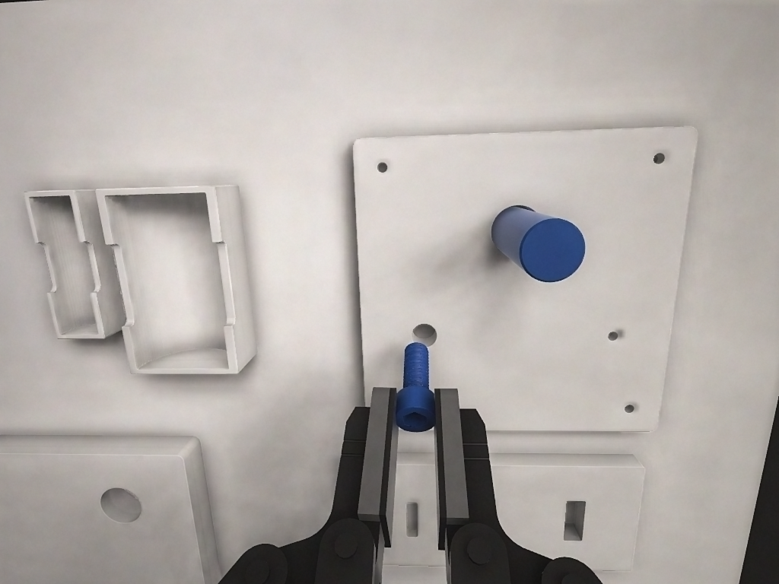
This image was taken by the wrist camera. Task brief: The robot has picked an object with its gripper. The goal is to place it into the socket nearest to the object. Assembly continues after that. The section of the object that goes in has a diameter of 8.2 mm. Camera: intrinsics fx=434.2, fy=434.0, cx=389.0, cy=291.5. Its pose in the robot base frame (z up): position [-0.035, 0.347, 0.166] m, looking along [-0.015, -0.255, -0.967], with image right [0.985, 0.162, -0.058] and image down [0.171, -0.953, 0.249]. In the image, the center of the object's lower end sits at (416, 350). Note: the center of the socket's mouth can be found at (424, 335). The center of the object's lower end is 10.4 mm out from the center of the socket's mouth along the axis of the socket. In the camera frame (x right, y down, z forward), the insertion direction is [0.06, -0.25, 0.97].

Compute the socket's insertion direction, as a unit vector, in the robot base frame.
[0.00, 0.00, -1.00]
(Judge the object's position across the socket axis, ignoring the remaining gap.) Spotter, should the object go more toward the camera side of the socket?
Yes
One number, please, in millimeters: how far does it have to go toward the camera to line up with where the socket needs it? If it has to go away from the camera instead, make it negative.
+1.6 mm
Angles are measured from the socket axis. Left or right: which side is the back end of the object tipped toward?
Left
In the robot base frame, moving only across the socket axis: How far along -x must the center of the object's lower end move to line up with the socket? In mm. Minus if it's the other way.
-2.5
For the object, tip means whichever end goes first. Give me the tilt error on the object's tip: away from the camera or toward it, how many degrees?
Toward the camera, 24°
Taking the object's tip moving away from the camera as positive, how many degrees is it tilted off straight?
-24°
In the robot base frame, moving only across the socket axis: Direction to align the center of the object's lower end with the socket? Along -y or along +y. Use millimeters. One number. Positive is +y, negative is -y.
+2.2
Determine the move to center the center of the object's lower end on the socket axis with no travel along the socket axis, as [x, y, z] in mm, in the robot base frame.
[2.5, 2.2, 0.0]
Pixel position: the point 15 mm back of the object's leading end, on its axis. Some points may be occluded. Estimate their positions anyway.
(416, 385)
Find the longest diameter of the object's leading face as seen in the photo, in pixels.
24 px
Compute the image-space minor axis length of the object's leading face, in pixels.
16 px
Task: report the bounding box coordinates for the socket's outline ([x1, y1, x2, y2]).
[411, 324, 436, 347]
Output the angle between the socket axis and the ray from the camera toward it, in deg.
20°
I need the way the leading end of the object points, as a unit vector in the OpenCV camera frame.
[0.06, -0.63, 0.78]
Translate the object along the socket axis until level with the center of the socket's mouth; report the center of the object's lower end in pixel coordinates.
(416, 340)
